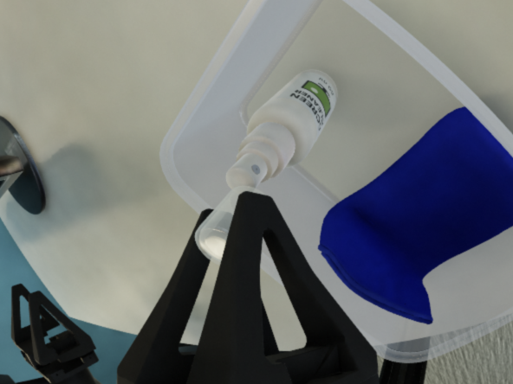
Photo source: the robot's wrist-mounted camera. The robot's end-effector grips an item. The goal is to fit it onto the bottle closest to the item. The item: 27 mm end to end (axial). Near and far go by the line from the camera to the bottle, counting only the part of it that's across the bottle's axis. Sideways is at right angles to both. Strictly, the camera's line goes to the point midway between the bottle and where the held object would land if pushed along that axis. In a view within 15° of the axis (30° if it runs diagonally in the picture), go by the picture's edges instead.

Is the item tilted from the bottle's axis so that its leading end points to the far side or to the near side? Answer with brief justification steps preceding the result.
Leading end at [251, 206]
20 mm back along its center line: [227, 237]
If it were straight, that would be at [228, 235]
The difference has a component of 2.2 px to the far side
At about 1.73 px/mm, that's 2.2 / 1.73 = 1.3 mm
Its back end leans asin(1.3 / 20) = 4° that way, so its leading end points to the near side
Final answer: Near side

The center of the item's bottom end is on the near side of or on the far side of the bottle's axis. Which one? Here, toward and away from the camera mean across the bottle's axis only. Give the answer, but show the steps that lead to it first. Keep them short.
Leading end at [251, 206], bottle at [239, 182]
Gap along the axis ≈ 2.4 mm
Pushed straight on, it lands at [254, 202]
Its miss has a component of 7.5 px to the far side
Scale that way ≈ 1.78 px/mm
Offset = 7.5 / 1.78 = 4.2 mm
Final answer: Far side

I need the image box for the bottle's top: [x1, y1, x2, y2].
[224, 167, 254, 195]

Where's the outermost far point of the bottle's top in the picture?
[232, 191]
